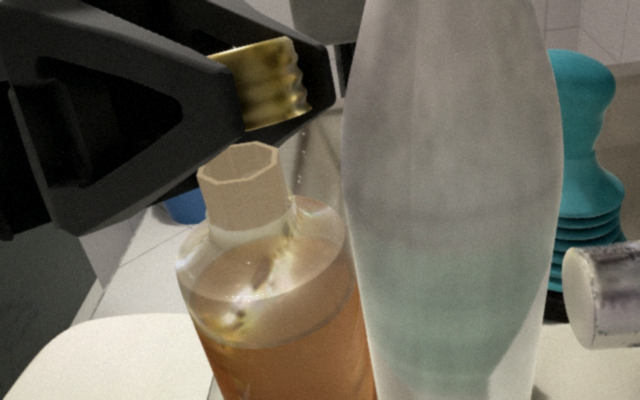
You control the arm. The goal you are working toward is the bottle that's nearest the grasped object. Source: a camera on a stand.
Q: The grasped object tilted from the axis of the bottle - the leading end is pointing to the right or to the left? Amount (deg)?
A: 2° right

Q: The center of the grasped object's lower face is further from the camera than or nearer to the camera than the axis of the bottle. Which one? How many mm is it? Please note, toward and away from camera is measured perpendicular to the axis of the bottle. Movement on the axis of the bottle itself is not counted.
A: 4.9 mm further

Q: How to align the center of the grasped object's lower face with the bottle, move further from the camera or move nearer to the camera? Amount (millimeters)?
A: 4.9 mm nearer

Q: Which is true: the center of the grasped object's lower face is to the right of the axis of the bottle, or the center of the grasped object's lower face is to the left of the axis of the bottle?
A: Right

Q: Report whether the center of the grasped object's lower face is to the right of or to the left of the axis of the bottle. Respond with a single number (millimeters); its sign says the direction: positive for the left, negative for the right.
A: -7.6

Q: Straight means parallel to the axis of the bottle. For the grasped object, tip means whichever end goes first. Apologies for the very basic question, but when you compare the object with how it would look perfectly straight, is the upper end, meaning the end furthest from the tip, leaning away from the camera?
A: Yes

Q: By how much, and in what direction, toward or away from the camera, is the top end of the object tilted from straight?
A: 18° away from the camera
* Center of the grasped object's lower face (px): (260, 121)
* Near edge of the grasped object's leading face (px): (262, 127)
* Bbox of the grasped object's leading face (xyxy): [208, 106, 311, 136]
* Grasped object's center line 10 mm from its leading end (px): (249, 81)
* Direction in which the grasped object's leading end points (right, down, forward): [0.24, 0.93, 0.26]
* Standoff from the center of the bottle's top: 6.9 mm
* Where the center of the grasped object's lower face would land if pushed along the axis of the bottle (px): (266, 145)
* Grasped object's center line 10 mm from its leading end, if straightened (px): (251, 83)
